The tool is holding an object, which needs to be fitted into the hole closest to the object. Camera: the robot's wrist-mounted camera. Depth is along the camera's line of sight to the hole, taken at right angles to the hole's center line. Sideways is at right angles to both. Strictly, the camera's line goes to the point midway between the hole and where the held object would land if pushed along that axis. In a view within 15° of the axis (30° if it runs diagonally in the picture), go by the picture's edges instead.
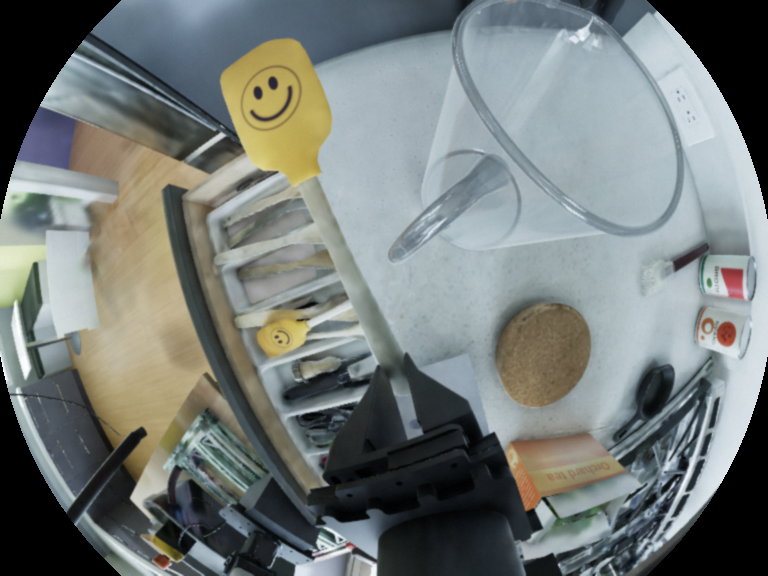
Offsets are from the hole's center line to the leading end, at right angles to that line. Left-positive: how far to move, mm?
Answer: 3.0 mm
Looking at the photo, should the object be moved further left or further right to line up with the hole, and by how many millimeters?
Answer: Further left, 3.0 mm
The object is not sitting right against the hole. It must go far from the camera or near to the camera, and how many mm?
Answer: Near to the camera, by 5.0 mm.
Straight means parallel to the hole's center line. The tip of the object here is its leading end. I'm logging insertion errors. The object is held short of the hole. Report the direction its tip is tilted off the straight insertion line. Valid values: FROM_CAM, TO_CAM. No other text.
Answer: TO_CAM
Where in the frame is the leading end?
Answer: [408, 392]
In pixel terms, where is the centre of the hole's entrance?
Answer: [422, 422]
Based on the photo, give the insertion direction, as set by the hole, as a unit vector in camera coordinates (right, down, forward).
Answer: [0.39, 0.80, 0.45]
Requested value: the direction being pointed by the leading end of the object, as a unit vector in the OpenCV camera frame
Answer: [0.38, 0.86, 0.34]
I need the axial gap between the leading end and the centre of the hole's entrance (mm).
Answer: 33.5 mm
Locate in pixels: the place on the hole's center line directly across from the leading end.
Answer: [407, 399]
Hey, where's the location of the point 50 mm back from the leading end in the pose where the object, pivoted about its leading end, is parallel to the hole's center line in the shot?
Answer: [380, 344]
